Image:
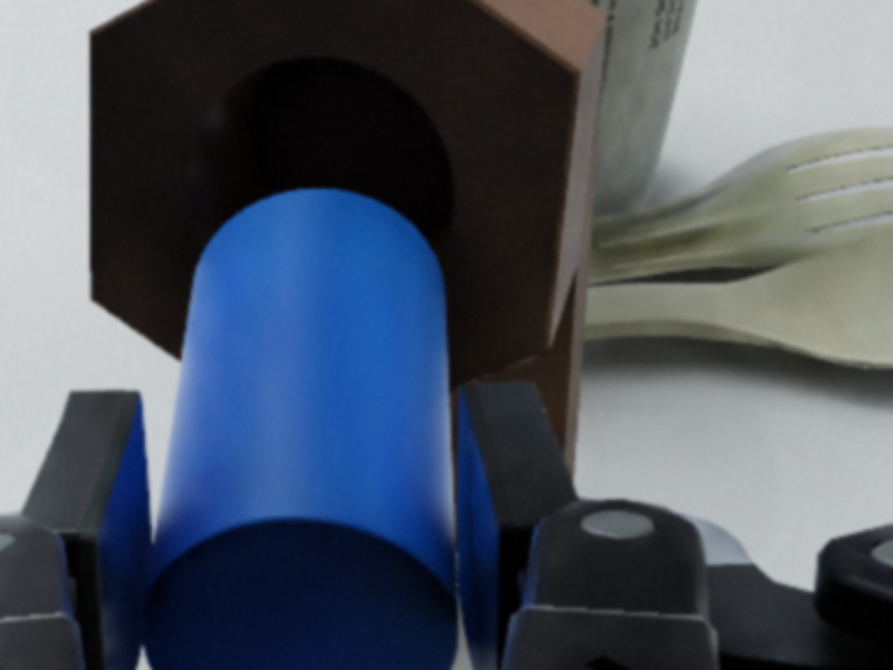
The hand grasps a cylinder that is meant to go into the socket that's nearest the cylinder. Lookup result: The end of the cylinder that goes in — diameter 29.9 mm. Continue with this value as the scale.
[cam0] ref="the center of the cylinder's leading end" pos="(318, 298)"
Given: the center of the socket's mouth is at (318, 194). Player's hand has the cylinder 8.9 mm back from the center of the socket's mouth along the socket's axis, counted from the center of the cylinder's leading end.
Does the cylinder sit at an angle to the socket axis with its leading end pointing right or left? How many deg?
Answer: 11 degrees left
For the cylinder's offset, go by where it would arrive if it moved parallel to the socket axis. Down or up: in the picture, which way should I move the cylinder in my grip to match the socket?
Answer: up
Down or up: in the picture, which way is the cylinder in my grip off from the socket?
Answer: down
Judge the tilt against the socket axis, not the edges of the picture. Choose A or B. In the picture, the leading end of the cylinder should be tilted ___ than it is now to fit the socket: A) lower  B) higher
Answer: A
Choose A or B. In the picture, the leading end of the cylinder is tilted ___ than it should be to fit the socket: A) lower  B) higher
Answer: B
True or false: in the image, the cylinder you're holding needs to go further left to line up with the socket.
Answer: True
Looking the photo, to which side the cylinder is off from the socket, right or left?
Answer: Right
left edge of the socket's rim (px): (188, 184)
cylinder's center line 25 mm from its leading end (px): (312, 424)
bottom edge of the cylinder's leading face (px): (315, 401)
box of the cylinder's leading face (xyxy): [192, 186, 444, 400]
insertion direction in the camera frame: [0.27, -0.42, 0.86]
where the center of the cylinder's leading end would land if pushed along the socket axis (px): (333, 276)
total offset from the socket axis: 10 mm
